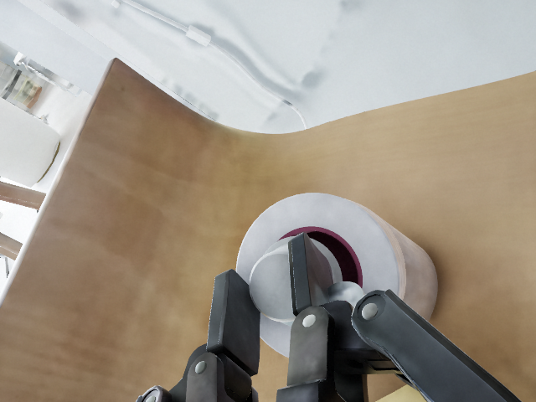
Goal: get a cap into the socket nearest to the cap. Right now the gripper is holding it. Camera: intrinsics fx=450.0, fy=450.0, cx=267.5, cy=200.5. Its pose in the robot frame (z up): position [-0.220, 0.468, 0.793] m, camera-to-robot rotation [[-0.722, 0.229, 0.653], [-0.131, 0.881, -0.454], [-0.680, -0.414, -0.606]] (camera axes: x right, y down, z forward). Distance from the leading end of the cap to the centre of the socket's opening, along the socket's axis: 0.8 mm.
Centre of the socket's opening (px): [311, 277]
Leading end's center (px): [298, 281]
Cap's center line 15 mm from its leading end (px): [286, 284]
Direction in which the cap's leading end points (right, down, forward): [0.38, 0.08, 0.92]
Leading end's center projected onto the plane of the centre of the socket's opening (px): [298, 281]
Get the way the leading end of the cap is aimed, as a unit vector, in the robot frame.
[0.35, -0.40, -0.85]
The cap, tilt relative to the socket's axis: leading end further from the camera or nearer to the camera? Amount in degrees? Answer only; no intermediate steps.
1° further
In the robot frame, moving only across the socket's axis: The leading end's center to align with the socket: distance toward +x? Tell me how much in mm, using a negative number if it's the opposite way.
-5.5
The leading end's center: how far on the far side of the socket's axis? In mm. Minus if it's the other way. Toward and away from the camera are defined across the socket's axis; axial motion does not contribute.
5.9
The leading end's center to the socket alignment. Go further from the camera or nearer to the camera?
Nearer
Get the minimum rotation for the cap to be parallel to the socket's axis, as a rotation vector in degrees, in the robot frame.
[0, 1, 0]
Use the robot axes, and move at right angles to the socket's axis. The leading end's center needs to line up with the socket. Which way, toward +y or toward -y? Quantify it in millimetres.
1.4 mm -y
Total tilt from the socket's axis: 1°
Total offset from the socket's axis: 5.9 mm
